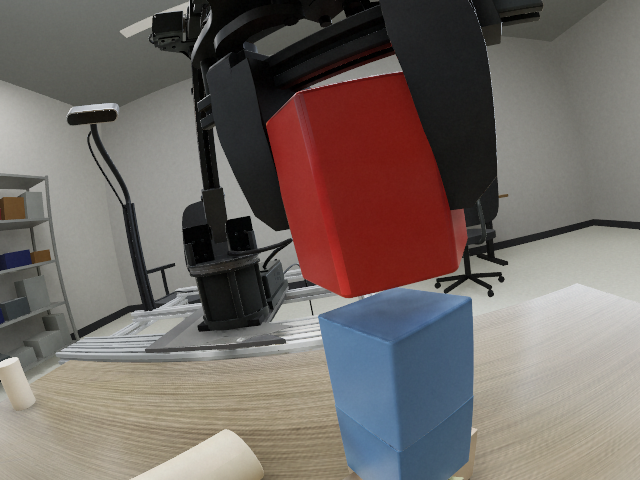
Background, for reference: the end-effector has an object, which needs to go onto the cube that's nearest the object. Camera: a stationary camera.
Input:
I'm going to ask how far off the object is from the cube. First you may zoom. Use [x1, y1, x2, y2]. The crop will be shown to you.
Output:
[170, 20, 560, 410]
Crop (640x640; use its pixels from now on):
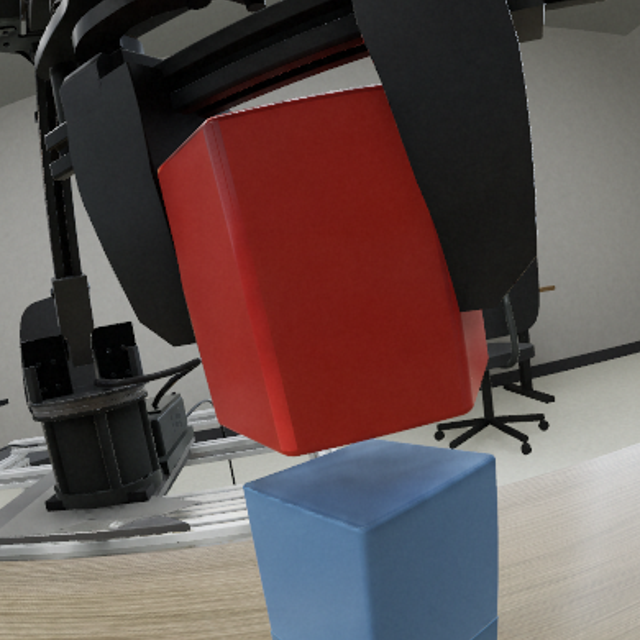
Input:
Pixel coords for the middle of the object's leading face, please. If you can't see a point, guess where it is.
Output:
[356, 394]
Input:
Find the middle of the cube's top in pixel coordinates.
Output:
[365, 470]
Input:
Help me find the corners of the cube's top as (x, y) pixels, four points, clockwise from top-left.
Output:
[238, 482], [368, 434], [499, 451], [361, 530]
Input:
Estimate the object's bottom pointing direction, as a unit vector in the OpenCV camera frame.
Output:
[0.24, 0.95, 0.19]
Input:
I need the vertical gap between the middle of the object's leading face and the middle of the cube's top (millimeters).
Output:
11.9 mm
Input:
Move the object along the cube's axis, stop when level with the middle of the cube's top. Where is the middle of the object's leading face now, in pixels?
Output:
[367, 466]
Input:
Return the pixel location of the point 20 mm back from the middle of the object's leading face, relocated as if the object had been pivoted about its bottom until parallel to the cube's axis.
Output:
[334, 266]
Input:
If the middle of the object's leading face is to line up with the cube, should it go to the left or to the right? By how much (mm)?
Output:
Left, 0.3 mm
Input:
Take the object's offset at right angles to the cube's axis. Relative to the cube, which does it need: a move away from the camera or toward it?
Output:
toward
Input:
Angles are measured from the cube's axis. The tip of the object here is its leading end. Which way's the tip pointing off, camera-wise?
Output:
Away from the camera.
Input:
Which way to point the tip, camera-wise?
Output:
Toward the camera.
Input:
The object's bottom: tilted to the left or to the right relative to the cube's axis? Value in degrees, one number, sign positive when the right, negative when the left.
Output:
+2
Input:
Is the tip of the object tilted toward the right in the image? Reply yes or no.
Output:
yes
